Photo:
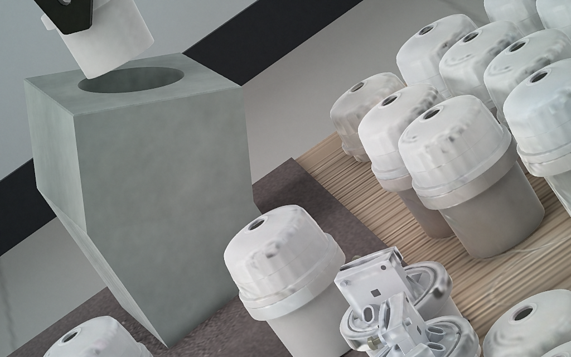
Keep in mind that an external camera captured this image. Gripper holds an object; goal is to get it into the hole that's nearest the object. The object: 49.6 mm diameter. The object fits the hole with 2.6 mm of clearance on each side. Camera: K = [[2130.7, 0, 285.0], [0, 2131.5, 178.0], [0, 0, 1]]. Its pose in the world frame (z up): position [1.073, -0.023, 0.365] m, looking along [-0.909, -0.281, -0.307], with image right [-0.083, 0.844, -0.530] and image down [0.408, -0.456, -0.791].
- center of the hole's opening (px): (131, 79)
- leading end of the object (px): (120, 59)
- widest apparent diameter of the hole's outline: 107 px
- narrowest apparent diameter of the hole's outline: 24 px
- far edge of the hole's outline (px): (129, 68)
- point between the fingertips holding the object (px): (87, 19)
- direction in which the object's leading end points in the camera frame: [0.48, 0.85, 0.22]
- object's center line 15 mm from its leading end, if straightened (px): (117, 31)
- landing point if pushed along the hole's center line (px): (123, 80)
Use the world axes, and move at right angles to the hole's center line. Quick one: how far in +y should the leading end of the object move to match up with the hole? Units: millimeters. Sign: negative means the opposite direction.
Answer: 3.6
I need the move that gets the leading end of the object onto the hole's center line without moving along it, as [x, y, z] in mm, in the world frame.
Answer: [-0.6, 3.6, -1.9]
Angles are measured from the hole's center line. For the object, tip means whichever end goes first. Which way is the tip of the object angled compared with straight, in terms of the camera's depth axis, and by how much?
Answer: Toward the camera, 4°
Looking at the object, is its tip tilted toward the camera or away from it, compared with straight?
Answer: toward
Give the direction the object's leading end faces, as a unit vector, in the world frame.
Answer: [0.11, -0.05, -0.99]
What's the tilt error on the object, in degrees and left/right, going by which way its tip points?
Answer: 23° right
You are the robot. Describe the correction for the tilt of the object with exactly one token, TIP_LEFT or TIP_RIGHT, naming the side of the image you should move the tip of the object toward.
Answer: TIP_LEFT
